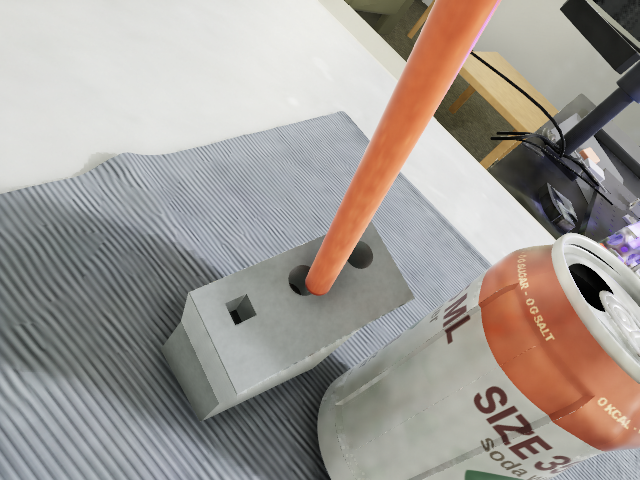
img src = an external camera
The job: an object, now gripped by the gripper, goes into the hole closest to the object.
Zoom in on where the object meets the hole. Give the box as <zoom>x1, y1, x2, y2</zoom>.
<zoom>260, 240, 360, 340</zoom>
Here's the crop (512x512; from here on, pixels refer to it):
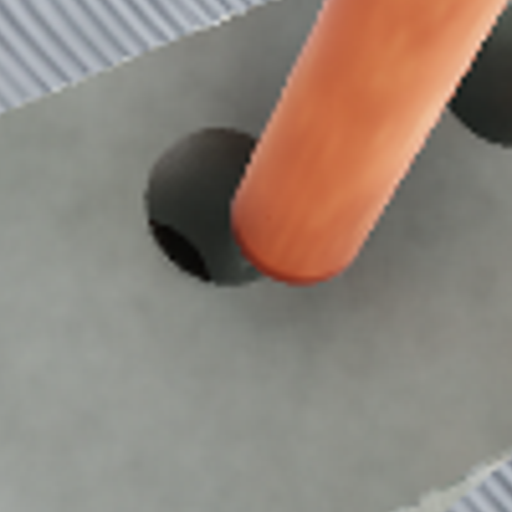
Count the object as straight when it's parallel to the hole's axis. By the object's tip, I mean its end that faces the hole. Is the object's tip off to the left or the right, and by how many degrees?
The right, 5°
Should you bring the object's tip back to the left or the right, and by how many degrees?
The left, 5°
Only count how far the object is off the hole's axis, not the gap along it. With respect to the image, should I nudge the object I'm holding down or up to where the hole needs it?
up
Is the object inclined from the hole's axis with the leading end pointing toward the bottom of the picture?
yes
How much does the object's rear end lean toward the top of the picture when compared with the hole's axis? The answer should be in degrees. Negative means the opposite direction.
8
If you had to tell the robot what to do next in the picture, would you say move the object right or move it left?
I'd say move it left.
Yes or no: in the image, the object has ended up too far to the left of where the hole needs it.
No
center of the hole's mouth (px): [224, 205]
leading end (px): [294, 226]
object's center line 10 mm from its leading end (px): [332, 154]
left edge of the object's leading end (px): [228, 223]
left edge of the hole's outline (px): [145, 198]
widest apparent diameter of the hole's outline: 164 px
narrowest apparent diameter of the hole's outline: 150 px
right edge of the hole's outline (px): [302, 213]
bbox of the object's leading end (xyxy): [228, 165, 359, 289]
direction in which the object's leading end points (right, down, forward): [-0.22, 0.49, 0.84]
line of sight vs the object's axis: 28°
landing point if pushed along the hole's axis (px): [290, 229]
